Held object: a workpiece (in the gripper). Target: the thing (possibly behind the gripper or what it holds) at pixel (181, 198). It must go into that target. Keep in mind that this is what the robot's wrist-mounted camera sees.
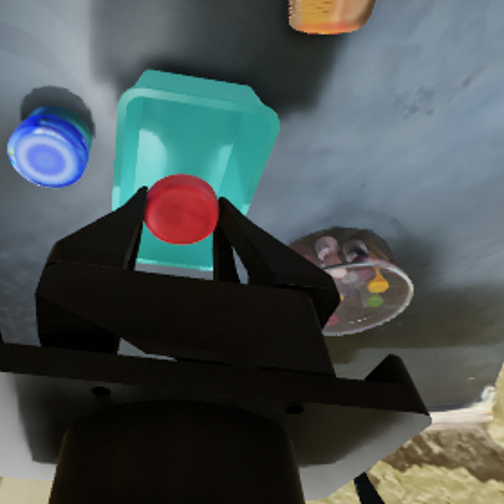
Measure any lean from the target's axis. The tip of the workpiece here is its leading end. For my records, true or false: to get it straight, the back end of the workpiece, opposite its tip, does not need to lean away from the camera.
False

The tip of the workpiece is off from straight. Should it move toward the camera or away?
toward
